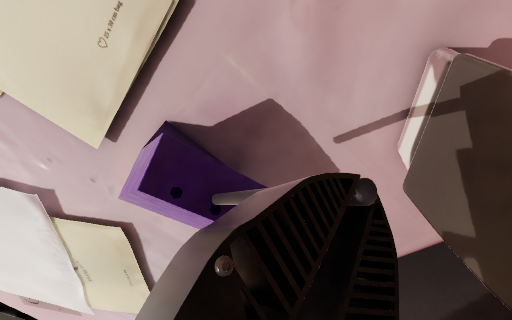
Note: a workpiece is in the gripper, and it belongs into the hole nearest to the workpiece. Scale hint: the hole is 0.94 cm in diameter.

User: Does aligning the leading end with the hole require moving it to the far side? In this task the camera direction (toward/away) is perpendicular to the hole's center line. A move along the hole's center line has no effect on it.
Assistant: Yes
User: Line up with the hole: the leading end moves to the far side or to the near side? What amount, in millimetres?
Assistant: 5.0 mm to the far side
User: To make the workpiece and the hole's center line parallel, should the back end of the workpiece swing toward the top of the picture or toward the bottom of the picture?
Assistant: Up
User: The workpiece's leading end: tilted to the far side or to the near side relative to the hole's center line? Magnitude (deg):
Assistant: 12.3 degrees to the far side
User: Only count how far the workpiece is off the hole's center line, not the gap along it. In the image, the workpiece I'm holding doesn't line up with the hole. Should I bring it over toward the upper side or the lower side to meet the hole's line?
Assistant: lower
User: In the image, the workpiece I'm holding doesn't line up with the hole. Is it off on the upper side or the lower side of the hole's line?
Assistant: upper
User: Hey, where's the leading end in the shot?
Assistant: (216, 199)
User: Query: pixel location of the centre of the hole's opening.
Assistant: (215, 209)
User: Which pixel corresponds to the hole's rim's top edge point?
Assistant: (214, 203)
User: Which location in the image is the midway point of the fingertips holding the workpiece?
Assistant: (333, 192)
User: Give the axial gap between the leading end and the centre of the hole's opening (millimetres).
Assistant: 12.8
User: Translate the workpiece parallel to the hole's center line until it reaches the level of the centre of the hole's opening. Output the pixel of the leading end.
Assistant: (208, 200)
